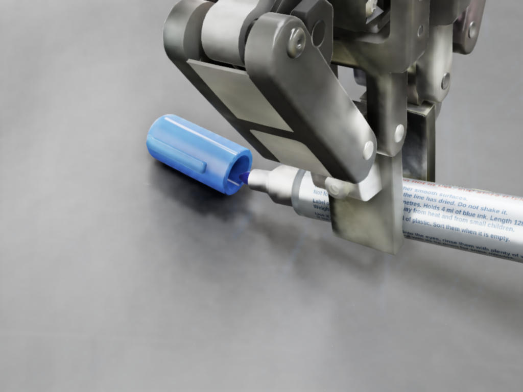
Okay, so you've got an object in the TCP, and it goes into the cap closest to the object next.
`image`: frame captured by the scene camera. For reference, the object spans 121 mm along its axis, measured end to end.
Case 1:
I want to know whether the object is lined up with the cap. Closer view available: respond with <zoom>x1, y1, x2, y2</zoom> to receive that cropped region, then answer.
<zoom>180, 120, 290, 230</zoom>
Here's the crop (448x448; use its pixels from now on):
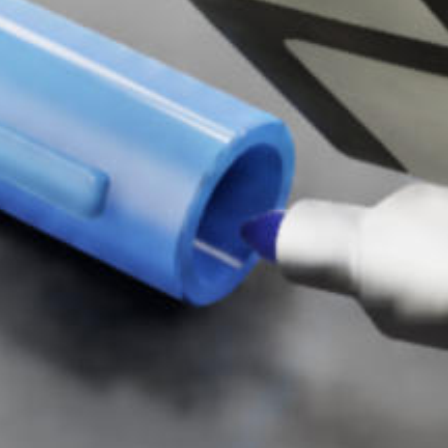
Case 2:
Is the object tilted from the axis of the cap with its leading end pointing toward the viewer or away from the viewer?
Away
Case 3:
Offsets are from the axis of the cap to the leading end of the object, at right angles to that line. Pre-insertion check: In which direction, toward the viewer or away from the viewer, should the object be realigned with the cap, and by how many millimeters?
Away from the viewer, 1.2 mm
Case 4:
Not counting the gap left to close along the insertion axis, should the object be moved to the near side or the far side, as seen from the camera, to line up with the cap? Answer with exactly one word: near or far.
far
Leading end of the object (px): (242, 230)
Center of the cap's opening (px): (238, 213)
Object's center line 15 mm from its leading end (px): (387, 257)
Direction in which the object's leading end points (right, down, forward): [-0.81, -0.16, 0.57]
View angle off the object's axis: 53.4°
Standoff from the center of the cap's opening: 1.6 mm
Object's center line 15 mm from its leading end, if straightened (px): (390, 302)
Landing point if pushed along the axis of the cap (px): (227, 222)
